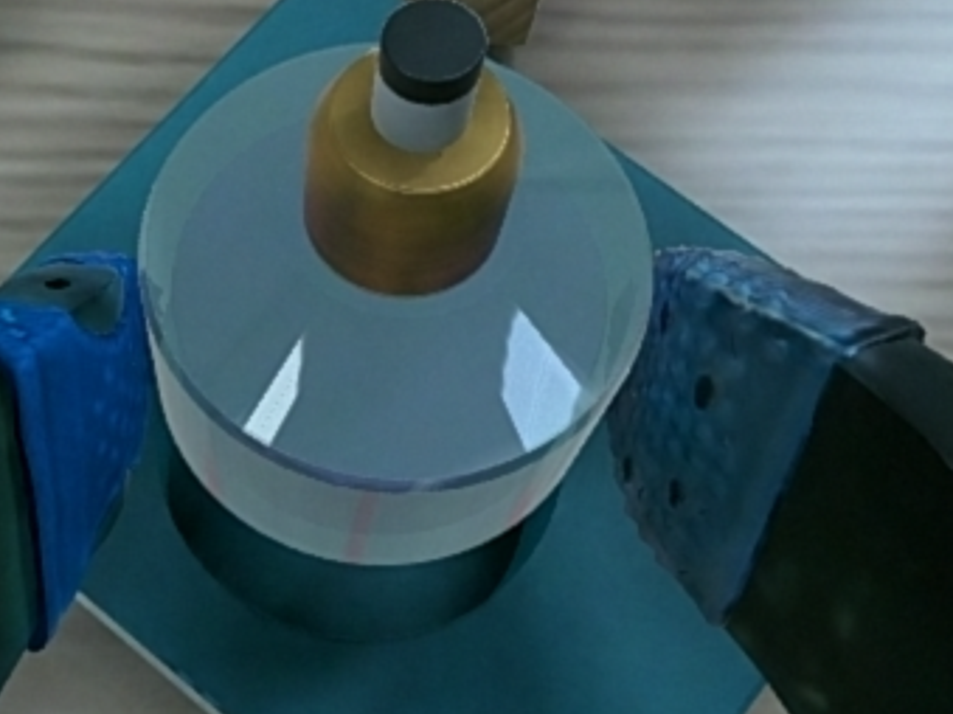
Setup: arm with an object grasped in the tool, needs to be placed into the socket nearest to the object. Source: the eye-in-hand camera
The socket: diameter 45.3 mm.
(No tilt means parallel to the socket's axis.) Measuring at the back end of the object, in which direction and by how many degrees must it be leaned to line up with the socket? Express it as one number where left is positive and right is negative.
-2°
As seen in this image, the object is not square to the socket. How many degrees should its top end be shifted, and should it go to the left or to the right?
2 degrees, to the right
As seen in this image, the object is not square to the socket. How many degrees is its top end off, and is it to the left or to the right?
2 degrees, to the left
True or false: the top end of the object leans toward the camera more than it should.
False
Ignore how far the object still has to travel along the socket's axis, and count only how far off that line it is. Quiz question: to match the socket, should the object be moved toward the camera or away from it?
Toward it
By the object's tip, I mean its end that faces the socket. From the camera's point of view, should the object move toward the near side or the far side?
Toward the near side.
